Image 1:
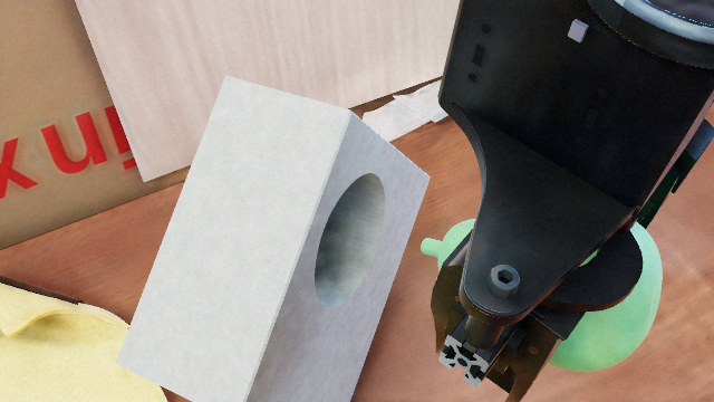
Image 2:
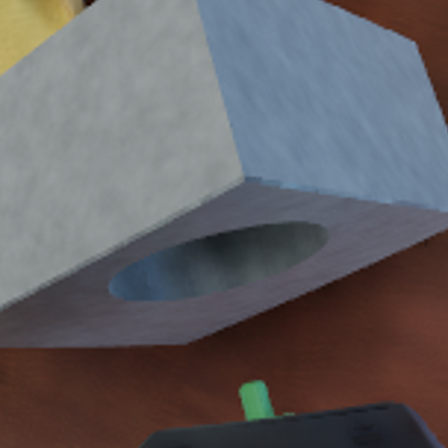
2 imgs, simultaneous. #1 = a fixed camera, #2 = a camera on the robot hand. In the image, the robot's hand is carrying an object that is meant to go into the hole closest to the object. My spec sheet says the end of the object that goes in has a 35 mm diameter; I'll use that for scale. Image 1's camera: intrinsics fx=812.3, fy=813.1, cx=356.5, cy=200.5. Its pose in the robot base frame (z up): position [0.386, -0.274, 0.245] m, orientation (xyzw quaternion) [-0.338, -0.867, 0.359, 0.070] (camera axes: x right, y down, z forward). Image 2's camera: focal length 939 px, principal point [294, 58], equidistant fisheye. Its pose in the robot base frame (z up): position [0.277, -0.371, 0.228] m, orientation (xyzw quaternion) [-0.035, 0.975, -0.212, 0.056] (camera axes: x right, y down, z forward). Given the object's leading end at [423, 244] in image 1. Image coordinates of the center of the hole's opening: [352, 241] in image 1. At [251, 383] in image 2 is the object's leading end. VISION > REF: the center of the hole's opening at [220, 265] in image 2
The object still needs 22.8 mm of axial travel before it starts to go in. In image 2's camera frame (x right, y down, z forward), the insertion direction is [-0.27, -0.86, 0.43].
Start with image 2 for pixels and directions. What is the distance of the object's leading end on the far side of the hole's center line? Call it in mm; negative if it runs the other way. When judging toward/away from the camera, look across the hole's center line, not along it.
-9
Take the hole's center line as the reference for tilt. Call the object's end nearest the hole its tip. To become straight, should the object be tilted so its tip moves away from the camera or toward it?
It should be tilted so its tip moves toward the camera.
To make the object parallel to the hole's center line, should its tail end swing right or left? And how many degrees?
0 deg
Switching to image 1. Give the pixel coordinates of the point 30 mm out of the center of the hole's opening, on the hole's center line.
[447, 275]
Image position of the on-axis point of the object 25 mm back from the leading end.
[510, 268]
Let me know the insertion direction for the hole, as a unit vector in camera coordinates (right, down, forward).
[-0.87, -0.28, 0.41]
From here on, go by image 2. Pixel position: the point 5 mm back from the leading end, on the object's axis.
[258, 412]
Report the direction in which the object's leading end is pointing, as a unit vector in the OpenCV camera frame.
[-0.27, -0.81, 0.52]
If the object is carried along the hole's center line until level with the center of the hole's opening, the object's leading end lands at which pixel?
[215, 253]
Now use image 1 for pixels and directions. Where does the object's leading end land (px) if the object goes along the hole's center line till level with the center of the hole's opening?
[349, 219]
